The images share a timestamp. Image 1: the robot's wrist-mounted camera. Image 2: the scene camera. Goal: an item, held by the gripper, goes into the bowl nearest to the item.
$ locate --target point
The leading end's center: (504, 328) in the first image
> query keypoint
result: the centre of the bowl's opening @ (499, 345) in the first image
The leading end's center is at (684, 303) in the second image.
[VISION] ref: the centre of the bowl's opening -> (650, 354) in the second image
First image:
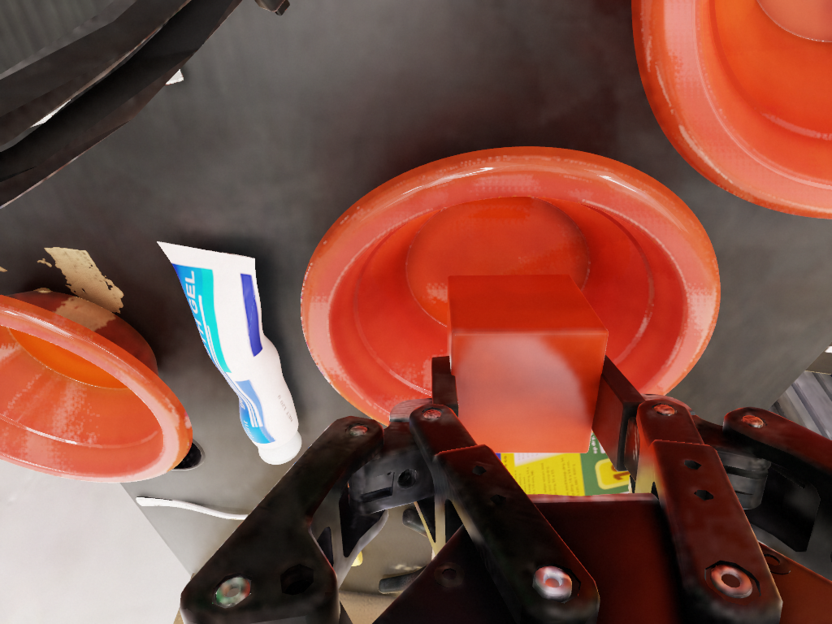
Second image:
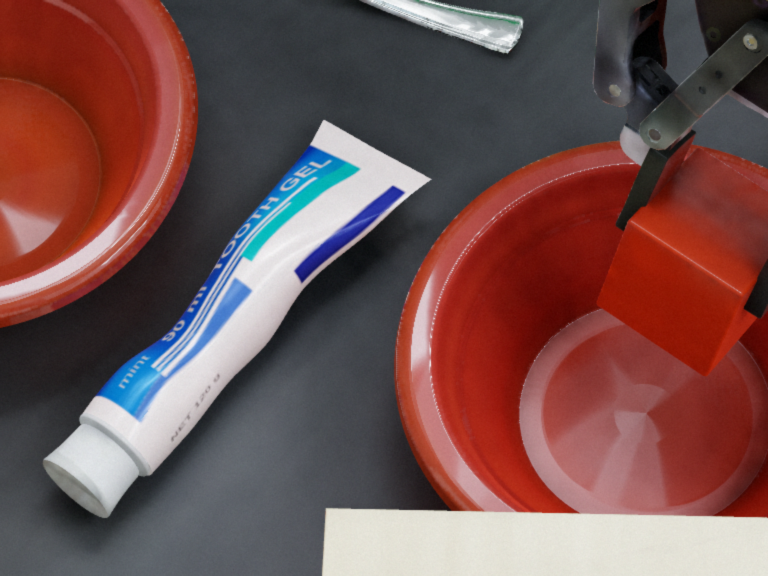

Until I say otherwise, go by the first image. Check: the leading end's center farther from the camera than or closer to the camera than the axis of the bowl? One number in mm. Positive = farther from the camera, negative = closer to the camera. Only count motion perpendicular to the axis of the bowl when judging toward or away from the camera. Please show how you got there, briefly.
The first image: leading end at (504, 328), bowl at (499, 345)
The second image: leading end at (684, 303), bowl at (650, 354)
Let g be the gap along the axis, d the offset away from the first image's camera, and s the offset to the right in the first image
s ≈ 2.9 mm
In the first image it looks -6.8 mm out along the axis: 0.73 g + 0.68 d - 0.01 s = -6.8
In the second image it looks 19.1 mm out along the axis: 0.44 g - 0.83 d - 0.34 s = 19.1
Solving: g = 8.9 mm, d = -19.5 mm
Answer: -19.5
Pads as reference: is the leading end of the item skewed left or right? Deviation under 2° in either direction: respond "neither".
neither
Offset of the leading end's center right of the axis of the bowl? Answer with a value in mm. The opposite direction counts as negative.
2.9
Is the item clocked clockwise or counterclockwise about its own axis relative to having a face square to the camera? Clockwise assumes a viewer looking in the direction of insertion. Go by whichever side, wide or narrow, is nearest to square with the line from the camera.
Clockwise
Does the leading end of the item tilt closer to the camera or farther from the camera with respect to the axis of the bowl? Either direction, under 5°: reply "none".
Farther
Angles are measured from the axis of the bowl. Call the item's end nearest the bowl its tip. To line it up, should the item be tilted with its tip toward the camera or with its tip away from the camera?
Tilt it 16° with its tip toward the camera.
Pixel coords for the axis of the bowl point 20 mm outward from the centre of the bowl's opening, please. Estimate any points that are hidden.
(501, 381)
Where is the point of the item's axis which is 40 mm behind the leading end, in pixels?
(521, 386)
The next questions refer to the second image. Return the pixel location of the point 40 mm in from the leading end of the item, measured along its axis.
(715, 230)
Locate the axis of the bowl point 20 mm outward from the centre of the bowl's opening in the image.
(652, 329)
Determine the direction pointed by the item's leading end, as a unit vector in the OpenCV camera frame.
[-0.18, 0.62, 0.77]
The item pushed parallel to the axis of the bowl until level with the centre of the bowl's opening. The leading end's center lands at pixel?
(682, 314)
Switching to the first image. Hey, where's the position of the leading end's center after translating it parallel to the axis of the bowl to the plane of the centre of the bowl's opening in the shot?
(503, 313)
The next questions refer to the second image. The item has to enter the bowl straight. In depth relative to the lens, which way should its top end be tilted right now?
Toward the lens
